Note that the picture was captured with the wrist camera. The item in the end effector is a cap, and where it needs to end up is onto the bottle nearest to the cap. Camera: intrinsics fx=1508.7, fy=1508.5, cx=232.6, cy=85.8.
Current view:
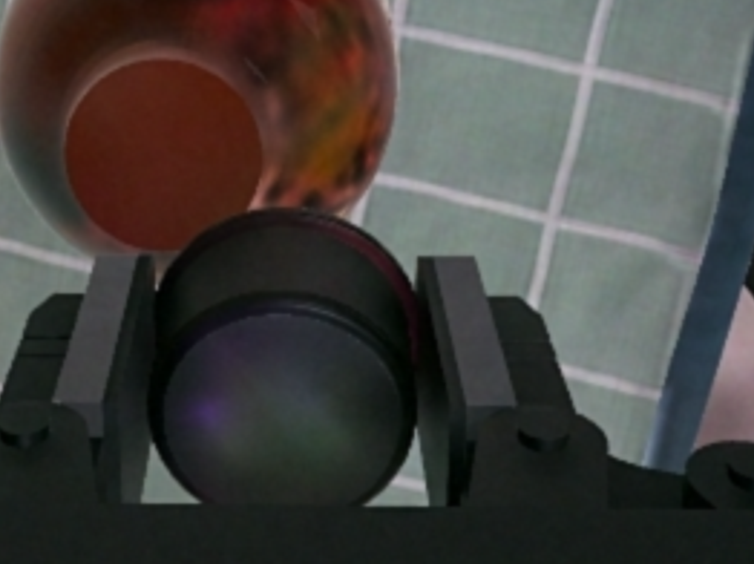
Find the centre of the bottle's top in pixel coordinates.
(163, 156)

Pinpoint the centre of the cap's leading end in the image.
(285, 329)

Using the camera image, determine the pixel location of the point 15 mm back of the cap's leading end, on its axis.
(282, 392)

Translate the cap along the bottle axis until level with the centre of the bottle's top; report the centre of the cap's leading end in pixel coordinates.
(289, 291)

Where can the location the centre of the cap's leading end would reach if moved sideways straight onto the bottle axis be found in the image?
(149, 186)

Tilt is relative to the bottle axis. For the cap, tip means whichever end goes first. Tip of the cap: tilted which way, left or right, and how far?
2° to the left

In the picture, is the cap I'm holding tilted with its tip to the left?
Yes

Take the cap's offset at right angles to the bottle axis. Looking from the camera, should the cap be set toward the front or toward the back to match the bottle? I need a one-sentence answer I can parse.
It should be set toward the front.

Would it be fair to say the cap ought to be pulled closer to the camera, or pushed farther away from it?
pulled

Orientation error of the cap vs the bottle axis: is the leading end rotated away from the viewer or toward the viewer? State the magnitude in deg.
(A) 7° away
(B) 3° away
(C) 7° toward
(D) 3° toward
C
